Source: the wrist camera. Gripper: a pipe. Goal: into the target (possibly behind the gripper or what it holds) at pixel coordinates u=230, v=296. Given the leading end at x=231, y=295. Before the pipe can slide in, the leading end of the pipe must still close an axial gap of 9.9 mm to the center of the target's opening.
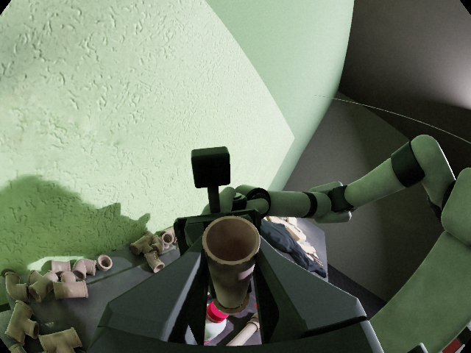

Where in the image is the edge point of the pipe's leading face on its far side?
x=230, y=282
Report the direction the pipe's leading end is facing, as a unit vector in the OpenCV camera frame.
[-0.02, 0.74, 0.67]
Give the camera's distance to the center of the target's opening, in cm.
20.2 cm
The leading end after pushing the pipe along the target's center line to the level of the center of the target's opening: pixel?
x=231, y=297
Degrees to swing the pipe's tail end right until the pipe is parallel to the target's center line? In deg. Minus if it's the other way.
0
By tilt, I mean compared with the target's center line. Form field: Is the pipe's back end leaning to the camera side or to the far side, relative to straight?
The back end leans 3° to the camera side.
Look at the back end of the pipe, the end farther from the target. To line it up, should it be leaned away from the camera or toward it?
Away
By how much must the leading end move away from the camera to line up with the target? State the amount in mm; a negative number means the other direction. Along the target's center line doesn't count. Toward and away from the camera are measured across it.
1.9
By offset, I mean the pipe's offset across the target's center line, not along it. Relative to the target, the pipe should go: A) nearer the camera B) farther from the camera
B
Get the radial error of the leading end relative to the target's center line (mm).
2.0
